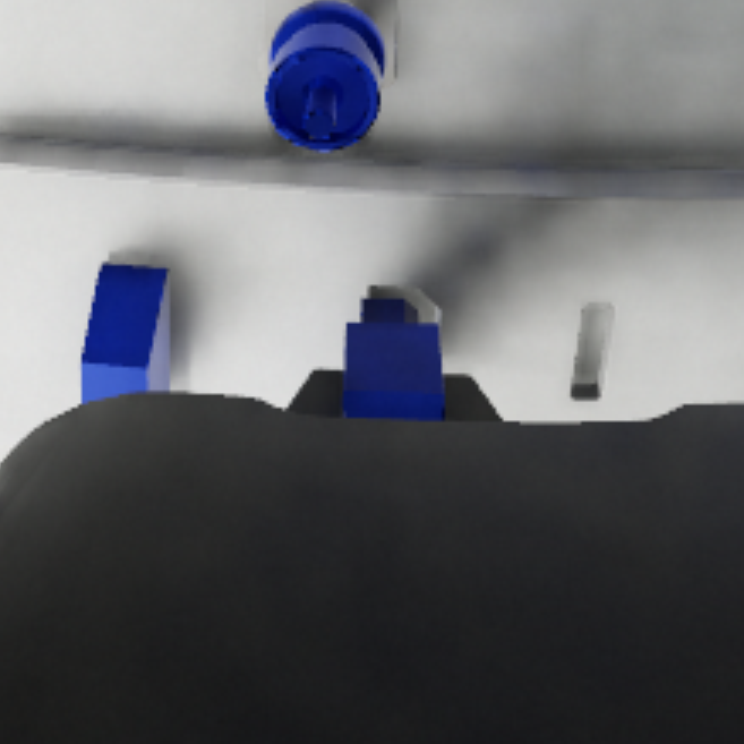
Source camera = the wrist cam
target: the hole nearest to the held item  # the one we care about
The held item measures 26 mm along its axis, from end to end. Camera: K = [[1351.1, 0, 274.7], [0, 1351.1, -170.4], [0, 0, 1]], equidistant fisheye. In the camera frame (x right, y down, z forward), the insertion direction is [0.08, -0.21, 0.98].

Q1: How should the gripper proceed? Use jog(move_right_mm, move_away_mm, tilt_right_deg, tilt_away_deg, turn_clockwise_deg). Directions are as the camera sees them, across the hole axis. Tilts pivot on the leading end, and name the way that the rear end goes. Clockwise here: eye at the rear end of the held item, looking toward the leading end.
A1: jog(1.9, 0.0, -1, 1, 0)
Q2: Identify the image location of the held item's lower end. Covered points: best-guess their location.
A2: (387, 348)
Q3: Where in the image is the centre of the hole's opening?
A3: (401, 343)
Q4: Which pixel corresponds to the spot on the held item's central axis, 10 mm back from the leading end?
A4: (388, 387)
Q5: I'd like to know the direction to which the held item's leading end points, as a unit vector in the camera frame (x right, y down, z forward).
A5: [0.06, -0.18, 0.98]
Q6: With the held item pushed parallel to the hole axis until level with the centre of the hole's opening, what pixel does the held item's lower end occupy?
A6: (387, 343)
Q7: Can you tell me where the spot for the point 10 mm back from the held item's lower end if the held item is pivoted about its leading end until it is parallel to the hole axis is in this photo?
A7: (386, 389)
